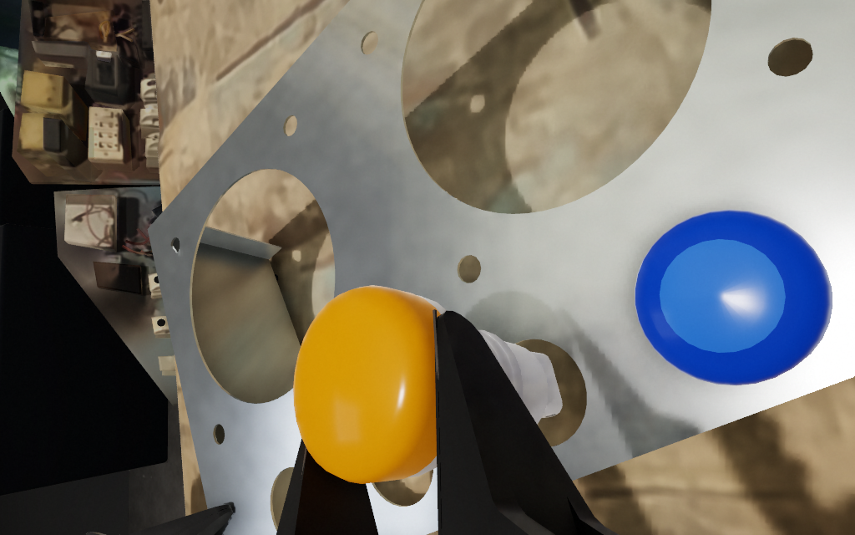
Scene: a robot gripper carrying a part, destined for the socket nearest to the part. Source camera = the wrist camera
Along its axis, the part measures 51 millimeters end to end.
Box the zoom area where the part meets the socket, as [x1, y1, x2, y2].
[340, 165, 710, 535]
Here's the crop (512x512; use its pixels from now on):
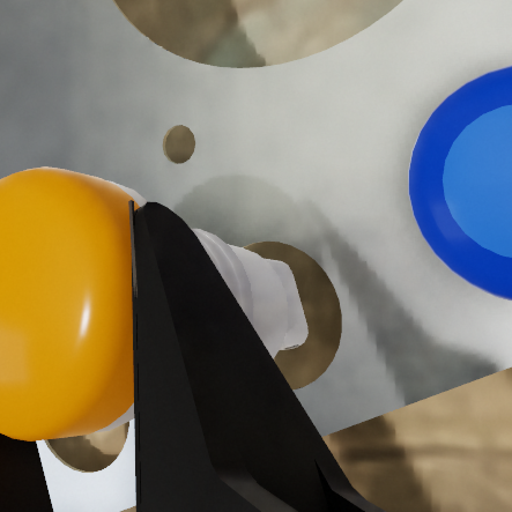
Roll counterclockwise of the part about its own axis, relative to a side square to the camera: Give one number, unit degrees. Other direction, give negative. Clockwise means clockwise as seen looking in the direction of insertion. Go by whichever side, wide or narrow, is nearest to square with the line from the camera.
19
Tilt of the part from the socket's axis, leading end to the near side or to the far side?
near side
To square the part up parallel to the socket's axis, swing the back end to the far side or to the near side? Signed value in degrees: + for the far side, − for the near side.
-2
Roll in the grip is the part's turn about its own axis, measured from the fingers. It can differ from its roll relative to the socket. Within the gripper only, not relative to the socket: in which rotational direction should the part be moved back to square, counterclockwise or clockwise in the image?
Counterclockwise
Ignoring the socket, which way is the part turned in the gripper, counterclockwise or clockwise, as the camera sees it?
It's turned clockwise in the gripper.
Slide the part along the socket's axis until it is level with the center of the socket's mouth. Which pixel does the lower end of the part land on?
(269, 312)
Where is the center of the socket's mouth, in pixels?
(271, 315)
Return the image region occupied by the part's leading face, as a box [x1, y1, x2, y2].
[216, 261, 316, 364]
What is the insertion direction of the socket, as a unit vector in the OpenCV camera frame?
[0.60, 0.08, 0.79]
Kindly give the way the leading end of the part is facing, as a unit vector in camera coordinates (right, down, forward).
[0.65, 0.19, 0.74]
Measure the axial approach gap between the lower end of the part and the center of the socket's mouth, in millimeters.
1.8
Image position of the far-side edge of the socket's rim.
(209, 328)
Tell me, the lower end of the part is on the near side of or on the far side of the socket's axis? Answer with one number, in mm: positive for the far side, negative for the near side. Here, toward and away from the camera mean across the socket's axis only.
0.2
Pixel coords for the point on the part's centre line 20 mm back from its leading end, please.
(182, 308)
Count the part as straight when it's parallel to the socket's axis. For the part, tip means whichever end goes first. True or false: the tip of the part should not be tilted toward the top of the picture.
False
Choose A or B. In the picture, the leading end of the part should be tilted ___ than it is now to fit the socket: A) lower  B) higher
B
